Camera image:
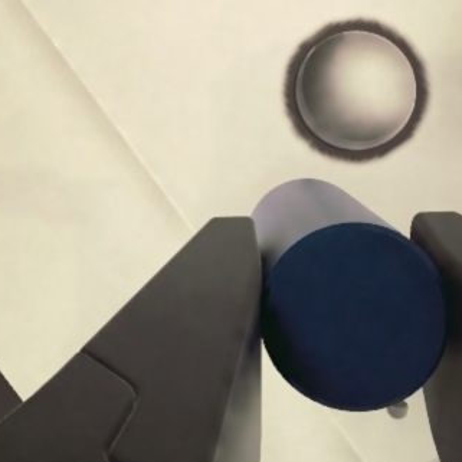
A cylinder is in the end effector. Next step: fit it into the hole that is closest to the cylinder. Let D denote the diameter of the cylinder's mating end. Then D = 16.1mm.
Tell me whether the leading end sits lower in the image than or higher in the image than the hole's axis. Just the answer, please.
Lower
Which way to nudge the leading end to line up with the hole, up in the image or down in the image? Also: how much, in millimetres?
Up, 15 mm
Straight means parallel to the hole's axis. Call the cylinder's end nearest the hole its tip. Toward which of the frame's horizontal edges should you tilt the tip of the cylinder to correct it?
Toward the top edge
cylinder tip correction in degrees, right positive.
12
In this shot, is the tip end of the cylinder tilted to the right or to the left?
It's tilted to the left.
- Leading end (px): (308, 241)
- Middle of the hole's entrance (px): (354, 91)
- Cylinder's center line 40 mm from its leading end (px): (344, 298)
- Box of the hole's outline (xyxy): [295, 31, 415, 150]
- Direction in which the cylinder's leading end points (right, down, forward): [-0.02, -0.08, 1.00]
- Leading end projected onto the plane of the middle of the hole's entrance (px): (333, 186)
